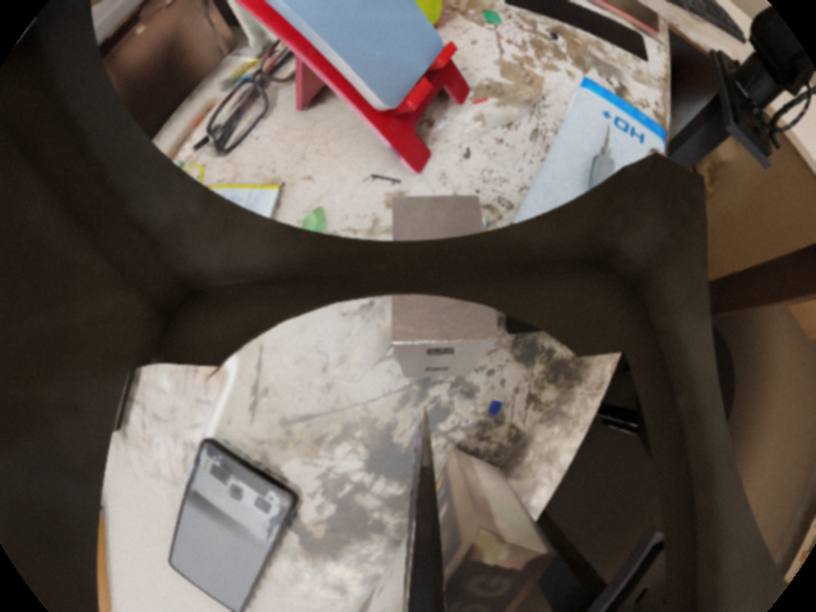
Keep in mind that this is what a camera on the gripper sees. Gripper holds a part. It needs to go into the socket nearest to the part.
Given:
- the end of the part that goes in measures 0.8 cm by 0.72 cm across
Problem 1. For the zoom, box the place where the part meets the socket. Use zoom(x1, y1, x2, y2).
zoom(330, 310, 570, 550)
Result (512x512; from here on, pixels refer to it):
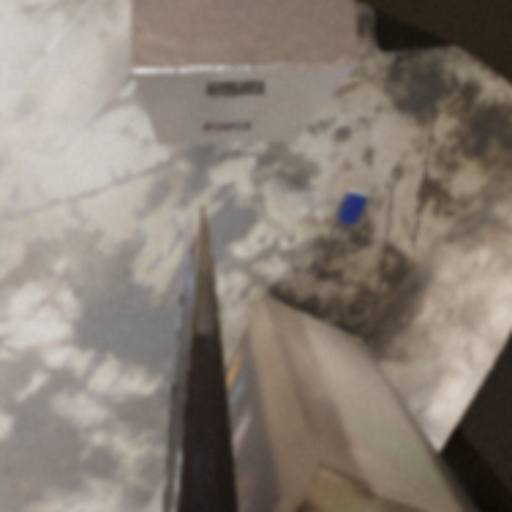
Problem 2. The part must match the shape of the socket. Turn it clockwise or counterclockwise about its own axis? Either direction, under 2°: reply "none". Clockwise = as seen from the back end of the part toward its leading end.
Counterclockwise
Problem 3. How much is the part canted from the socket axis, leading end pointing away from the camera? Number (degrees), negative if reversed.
+8.1
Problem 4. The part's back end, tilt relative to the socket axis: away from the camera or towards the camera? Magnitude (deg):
8.1° towards
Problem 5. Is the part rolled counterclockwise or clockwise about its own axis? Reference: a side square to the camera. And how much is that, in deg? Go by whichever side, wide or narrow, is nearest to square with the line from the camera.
16.5° clockwise
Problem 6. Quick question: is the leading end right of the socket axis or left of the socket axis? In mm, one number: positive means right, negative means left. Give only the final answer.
-6.6
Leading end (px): (195, 210)
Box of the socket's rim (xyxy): [205, 80, 270, 96]
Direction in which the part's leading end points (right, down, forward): [-0.01, -0.87, 0.50]
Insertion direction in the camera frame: [-0.02, -0.93, 0.37]
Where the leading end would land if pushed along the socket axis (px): (192, 90)
